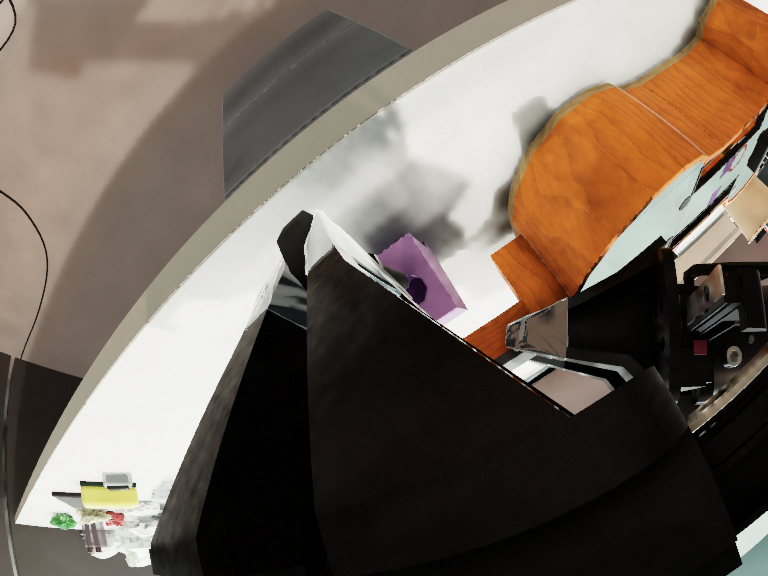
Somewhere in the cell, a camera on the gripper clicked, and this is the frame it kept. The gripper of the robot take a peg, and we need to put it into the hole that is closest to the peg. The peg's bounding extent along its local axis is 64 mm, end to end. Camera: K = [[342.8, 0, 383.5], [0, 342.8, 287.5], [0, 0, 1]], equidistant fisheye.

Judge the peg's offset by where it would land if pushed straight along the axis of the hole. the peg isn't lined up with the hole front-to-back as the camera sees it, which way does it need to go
forward, toward the camera

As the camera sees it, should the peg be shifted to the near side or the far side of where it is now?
the near side

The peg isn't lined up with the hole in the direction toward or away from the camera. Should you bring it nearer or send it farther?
Nearer

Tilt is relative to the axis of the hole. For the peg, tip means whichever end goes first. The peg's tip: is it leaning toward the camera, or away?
toward

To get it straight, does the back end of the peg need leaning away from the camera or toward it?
Toward the camera

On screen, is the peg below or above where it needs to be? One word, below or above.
above
